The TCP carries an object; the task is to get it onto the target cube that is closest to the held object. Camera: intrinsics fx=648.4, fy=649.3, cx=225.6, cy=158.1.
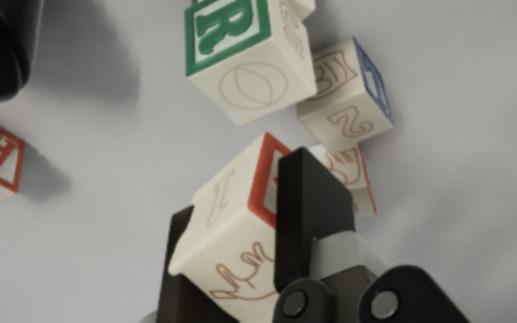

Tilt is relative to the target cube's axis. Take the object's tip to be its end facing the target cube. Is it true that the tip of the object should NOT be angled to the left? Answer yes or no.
no

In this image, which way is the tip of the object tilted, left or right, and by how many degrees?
Right, 11 degrees

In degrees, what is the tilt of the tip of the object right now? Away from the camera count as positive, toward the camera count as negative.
+19°

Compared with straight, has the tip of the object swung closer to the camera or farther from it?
farther

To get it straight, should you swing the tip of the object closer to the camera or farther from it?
closer

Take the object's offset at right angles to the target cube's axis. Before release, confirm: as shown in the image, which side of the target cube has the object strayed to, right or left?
Right

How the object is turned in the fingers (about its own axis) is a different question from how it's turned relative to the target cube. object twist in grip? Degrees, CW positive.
-11°

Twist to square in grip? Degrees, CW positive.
+11°

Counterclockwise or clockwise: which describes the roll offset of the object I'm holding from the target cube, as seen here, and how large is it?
Counterclockwise, 20°.

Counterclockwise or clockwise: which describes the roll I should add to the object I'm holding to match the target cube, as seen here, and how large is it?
Clockwise, 20°.

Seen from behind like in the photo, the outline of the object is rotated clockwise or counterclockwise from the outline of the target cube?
counterclockwise

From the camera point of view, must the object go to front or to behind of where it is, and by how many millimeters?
To behind, 1 mm

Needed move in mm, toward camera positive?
-1 mm
